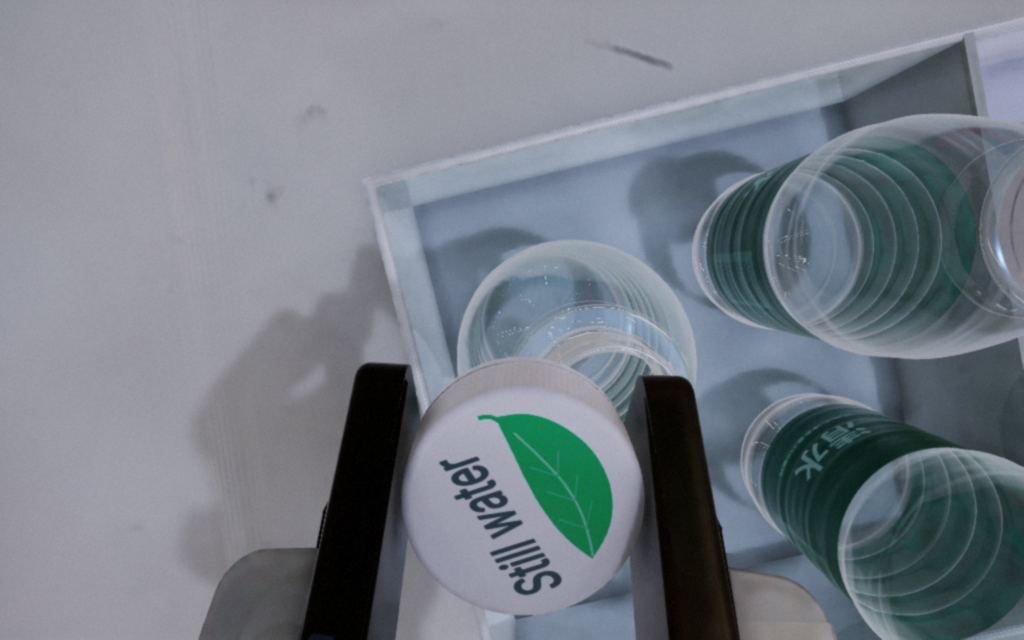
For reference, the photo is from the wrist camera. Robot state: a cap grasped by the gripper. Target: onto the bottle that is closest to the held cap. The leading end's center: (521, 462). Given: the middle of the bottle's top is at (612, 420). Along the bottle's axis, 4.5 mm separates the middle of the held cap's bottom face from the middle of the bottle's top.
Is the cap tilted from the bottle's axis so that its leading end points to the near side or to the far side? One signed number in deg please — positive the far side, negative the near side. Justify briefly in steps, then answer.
If it were straight, the cap would be seen about 17° from end-on
It's seen about 21° from end-on
Its rear end leans 21 - 17 = 4° to the far side, so its leading end points to the near side
Final answer: -4
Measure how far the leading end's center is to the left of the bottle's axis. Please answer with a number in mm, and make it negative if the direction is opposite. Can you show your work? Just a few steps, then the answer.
Leading end at (521, 462), bottle at (612, 420)
Gap along the axis ≈ 4.5 mm
Pushed straight on, it lands at (521, 453)
Its miss has a component of 96.5 px left
Scale that way ≈ 6.35 px/mm
Offset = 96.5 / 6.35 = 15.2 mm
Final answer: 15.2
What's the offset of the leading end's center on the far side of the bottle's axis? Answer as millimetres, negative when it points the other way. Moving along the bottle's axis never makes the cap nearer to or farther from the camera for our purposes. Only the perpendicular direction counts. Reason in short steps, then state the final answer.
Leading end at (521, 462), bottle at (612, 420)
Gap along the axis ≈ 4.5 mm
Pushed straight on, it lands at (521, 453)
Its miss has a component of 6.3 px to the far side
Scale that way ≈ 6.24 px/mm
Offset = 6.3 / 6.24 = 1.0 mm
Final answer: 1.0
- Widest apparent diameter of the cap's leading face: 217 px
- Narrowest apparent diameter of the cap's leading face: 205 px
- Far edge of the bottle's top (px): (634, 497)
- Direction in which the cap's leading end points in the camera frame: [0.00, -0.16, 0.99]
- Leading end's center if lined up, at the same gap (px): (616, 427)
